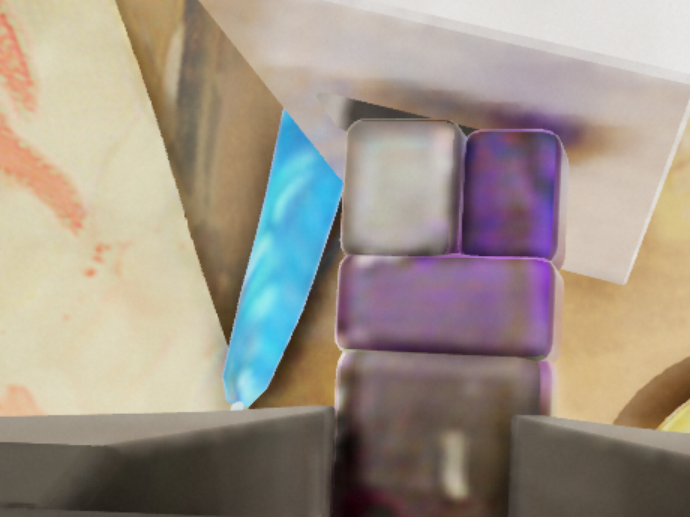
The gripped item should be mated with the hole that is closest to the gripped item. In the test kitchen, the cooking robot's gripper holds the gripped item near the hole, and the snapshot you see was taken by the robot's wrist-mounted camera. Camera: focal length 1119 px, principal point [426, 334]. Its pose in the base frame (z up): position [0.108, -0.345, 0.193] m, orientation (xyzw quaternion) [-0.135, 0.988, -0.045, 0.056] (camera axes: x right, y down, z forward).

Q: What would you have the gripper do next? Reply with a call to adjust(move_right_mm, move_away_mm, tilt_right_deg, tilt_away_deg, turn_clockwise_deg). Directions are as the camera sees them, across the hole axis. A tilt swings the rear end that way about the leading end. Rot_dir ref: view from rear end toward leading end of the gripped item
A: adjust(-2.6, 12.4, -13, 0, 5)
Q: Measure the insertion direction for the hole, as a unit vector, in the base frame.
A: [0.00, -1.00, 0.00]
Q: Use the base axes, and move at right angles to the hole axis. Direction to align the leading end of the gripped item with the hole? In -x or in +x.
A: +x
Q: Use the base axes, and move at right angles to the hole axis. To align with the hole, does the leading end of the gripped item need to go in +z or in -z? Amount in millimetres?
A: 12 mm -z
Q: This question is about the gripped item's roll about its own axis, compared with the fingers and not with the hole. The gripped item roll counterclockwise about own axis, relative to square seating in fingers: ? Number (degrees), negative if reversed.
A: 13
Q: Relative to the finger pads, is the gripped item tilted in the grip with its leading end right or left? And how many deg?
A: 1° right
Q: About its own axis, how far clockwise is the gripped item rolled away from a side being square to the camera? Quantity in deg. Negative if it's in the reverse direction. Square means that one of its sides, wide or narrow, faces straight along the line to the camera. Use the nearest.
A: -11
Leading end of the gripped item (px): [458, 129]
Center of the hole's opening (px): [431, 136]
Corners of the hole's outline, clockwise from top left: [311, 88], [537, 143], [540, 180], [339, 130]
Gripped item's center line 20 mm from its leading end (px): [448, 322]
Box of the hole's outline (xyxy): [311, 88, 540, 180]
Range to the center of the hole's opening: 12.9 cm
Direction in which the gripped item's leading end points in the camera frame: [0.05, -1.00, 0.06]
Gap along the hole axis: 2 mm
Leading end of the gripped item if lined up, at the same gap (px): [427, 149]
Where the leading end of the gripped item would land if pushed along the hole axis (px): [462, 115]
